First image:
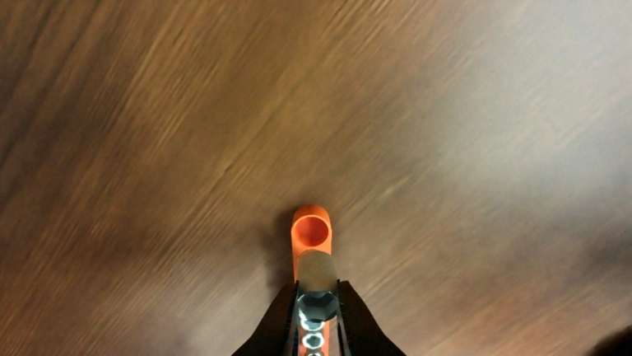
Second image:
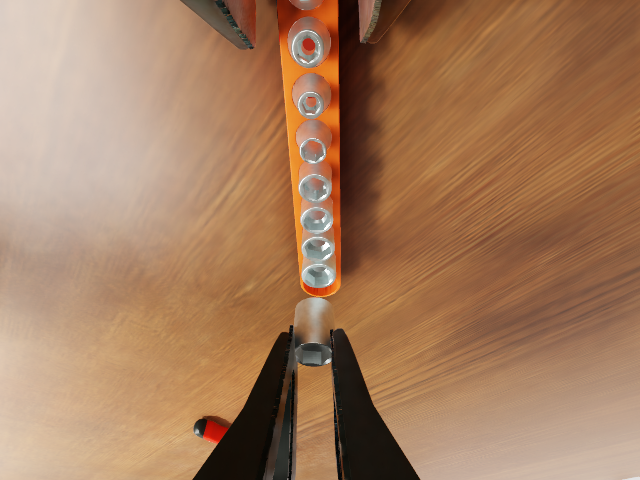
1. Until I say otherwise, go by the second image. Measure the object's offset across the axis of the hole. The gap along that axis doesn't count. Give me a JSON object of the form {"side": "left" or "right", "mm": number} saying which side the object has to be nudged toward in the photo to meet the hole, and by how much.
{"side": "right", "mm": 2.4}
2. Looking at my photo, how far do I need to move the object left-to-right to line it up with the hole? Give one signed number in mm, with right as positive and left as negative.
+2.4 mm
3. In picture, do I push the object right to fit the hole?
Yes
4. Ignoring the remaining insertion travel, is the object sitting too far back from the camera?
No.
